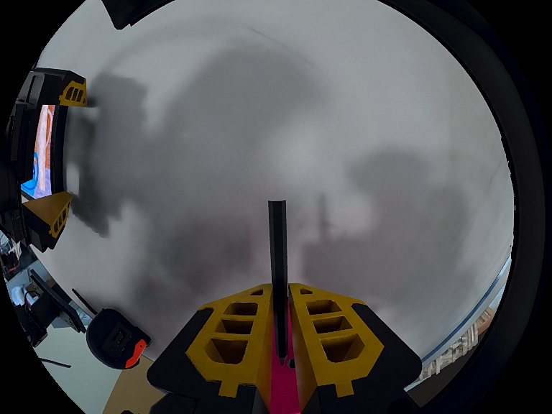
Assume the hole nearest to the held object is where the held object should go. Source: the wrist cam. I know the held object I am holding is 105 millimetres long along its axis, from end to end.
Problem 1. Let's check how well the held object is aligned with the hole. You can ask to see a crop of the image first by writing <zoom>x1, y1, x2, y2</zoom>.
<zoom>220, 310, 320, 410</zoom>
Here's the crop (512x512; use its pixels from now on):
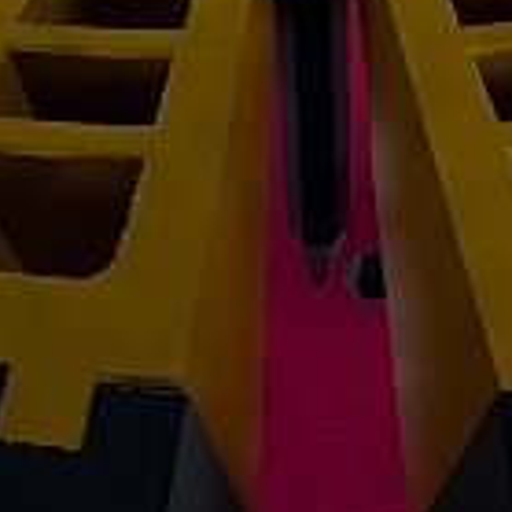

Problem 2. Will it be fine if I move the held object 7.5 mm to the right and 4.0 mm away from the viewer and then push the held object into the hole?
Not yet. Swing the held object's rear end 9° toward the viewer, pivoting on its leading end. Then make that move, and slide it straight in.
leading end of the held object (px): (320, 284)
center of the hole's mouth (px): (379, 275)
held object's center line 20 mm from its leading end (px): (317, 191)
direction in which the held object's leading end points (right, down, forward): [0.04, 0.99, 0.14]
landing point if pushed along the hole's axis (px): (320, 298)
